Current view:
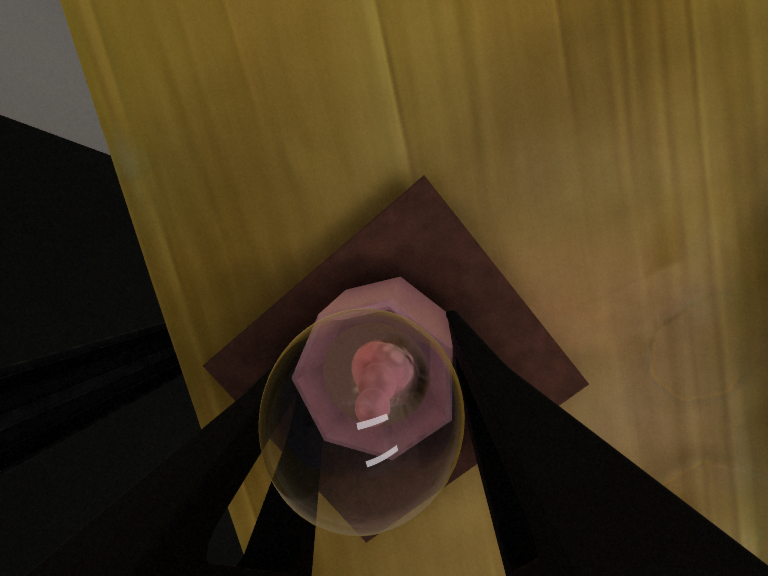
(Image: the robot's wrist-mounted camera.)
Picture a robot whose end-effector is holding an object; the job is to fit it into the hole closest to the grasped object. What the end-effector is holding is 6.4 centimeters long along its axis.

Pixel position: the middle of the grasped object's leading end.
x=387, y=338

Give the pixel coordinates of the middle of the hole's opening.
x=385, y=342

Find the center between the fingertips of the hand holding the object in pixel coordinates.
x=382, y=331

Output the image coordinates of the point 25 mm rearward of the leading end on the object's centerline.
x=377, y=364

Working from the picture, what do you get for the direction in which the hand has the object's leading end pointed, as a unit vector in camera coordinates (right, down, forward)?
[0.12, -0.11, 0.99]

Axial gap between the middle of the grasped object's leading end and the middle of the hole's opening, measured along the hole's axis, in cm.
0.2 cm

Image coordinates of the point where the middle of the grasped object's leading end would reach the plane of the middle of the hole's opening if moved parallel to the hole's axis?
x=387, y=336

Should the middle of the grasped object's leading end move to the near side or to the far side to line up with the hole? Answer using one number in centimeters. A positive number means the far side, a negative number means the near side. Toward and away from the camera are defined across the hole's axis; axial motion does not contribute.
0.2

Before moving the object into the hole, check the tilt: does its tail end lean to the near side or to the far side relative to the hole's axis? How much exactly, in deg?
0°

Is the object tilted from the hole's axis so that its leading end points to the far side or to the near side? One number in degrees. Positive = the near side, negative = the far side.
0

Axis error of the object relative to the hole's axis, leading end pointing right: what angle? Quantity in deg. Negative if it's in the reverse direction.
5

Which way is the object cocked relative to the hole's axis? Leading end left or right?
right
